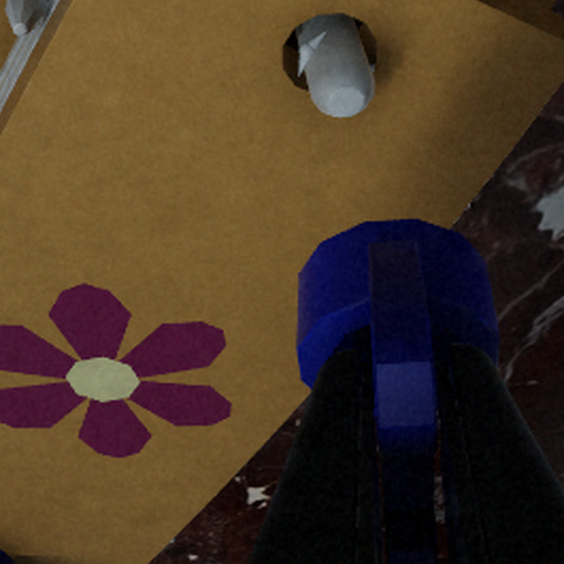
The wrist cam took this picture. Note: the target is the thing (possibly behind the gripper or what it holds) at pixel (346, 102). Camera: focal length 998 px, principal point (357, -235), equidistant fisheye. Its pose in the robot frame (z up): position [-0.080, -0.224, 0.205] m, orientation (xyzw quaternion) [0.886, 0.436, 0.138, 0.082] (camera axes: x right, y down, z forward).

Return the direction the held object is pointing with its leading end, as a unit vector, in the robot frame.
[0.08, 0.13, -0.99]
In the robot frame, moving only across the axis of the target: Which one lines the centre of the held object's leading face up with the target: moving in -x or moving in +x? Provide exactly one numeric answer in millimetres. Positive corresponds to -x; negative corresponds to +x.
3.1
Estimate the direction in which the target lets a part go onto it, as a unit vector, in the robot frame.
[0.00, 0.00, -1.00]
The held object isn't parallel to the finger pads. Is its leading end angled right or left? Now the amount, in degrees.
0 degrees
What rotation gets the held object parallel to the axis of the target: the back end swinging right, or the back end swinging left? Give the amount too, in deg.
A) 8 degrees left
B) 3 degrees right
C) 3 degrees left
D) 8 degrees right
D
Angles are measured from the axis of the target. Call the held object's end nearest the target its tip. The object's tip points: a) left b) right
b
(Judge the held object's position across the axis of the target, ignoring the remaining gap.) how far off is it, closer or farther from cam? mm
farther, 3.7 mm
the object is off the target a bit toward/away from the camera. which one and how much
away, 3.7 mm
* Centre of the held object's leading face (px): (393, 282)
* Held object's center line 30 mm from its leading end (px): (409, 498)
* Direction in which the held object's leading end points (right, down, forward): [-0.02, -0.28, 0.96]
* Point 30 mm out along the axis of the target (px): (390, 246)
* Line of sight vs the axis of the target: 36 degrees
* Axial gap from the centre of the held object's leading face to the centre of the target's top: 32.1 mm
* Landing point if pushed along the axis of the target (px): (346, 124)
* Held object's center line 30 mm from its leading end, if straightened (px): (457, 491)
